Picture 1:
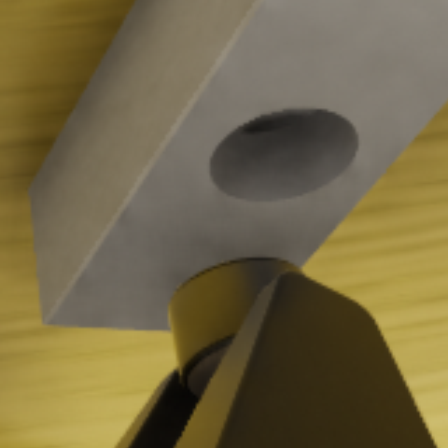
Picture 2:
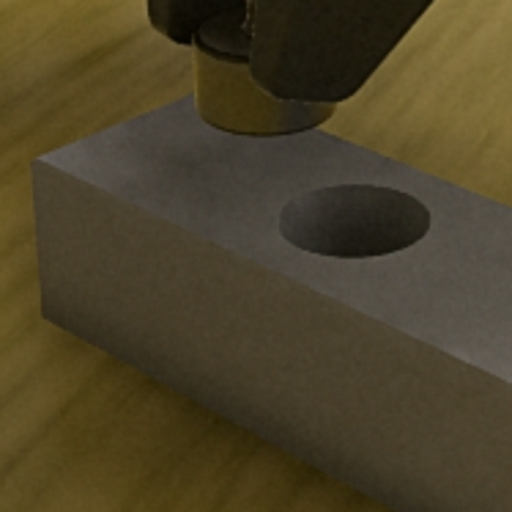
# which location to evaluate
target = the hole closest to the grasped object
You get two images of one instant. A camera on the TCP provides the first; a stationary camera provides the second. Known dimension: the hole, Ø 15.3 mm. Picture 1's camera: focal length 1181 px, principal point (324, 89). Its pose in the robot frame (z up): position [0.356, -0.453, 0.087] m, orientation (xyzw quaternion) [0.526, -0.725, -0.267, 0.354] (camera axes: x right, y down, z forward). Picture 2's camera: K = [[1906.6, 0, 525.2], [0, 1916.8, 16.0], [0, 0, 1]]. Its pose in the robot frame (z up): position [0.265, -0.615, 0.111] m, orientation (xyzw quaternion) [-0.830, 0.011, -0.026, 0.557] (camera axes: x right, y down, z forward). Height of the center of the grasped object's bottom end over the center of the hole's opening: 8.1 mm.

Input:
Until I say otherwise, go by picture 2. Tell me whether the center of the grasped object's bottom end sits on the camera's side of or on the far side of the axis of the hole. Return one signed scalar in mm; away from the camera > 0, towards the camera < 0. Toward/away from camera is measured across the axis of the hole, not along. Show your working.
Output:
Picture 2: leading end at (267, 107), hole at (354, 220)
Picture 1: leading end at (237, 293), hole at (284, 157)
Let g be the gap along the axis, d the offset away from picture 2's camera, and s the offset to the right in picture 2
s ≈ -8.6 mm
In picture 2 it looks 11.5 mm out along the axis: 0.88 g + 0.47 d + 0.01 s = 11.5
In picture 1 it looks -8.2 mm across the axis (right is positive): -0.99 d - 0.14 s = -8.2
Solving: g = 8.1 mm, d = 9.5 mm
So: +9.5
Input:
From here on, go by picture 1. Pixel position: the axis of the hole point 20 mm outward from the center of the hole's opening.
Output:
(331, 334)
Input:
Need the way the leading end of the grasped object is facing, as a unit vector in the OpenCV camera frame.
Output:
[-0.24, -0.76, 0.61]
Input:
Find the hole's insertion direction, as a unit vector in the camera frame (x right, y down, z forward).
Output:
[-0.23, -0.76, 0.61]
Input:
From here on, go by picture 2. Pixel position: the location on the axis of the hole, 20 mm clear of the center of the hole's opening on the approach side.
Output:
(353, 34)
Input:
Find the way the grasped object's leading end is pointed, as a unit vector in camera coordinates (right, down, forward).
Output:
[-0.03, 0.92, 0.39]
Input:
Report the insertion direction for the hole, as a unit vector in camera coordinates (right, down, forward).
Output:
[-0.03, 0.93, 0.38]
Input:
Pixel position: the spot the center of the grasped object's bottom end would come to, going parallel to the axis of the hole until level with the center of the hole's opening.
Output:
(268, 178)
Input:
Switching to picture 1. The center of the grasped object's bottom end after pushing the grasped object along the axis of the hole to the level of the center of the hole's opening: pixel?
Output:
(223, 228)
